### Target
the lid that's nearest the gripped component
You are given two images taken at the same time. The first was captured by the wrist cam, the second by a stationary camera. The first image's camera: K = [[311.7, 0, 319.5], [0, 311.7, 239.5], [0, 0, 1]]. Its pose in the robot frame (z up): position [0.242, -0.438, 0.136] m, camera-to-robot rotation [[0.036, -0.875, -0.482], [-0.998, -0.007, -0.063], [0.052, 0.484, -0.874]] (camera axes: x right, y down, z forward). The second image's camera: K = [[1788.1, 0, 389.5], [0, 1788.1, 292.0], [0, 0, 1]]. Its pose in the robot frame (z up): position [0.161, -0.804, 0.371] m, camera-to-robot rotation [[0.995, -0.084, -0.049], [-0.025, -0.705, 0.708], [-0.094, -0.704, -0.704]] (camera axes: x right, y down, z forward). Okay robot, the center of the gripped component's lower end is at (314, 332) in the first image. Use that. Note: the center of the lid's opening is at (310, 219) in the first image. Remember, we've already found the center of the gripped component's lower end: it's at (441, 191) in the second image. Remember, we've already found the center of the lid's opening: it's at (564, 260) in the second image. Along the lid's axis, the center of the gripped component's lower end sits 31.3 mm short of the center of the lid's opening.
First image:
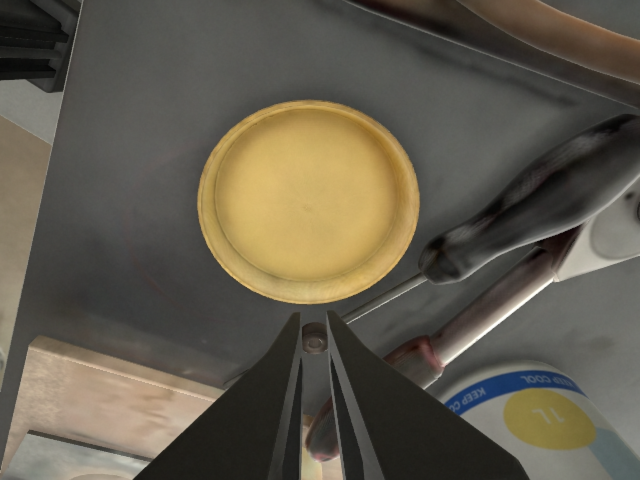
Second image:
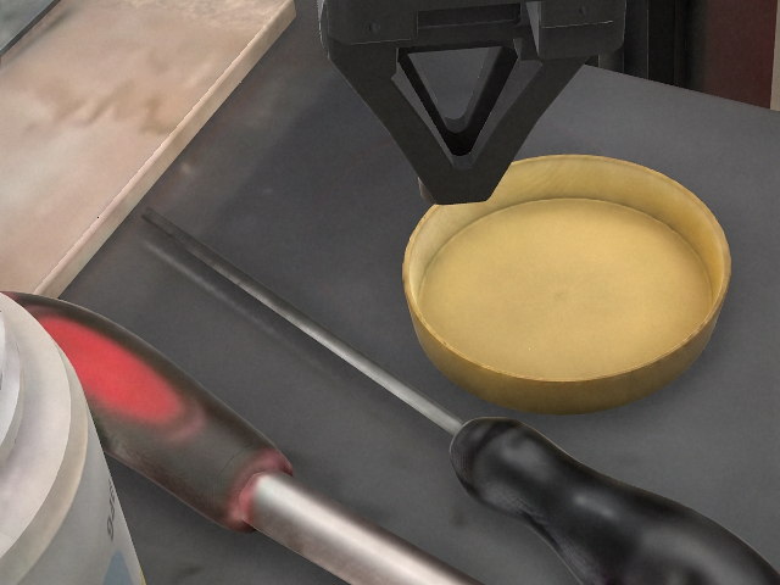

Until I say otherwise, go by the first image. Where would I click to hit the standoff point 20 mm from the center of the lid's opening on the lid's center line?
(312, 243)
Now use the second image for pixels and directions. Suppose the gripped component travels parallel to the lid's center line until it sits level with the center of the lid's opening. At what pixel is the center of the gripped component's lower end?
(450, 274)
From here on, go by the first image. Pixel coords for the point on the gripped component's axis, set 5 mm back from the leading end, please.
(315, 342)
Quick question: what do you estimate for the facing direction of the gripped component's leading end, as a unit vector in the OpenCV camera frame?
[-0.06, -0.51, 0.86]
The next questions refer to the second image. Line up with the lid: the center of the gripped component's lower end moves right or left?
right
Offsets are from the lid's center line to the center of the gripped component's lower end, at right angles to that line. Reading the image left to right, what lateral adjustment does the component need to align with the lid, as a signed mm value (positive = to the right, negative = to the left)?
+32 mm
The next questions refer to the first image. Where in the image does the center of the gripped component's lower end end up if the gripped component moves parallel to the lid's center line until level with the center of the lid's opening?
(312, 282)
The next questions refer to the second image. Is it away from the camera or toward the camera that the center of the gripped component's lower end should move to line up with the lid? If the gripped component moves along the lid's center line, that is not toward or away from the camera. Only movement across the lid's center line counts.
away
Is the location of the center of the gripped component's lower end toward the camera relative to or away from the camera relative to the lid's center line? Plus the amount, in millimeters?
2 mm toward
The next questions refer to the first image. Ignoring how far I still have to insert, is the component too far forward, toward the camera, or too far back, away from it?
It's too far back.
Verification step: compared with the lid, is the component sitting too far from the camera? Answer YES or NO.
YES
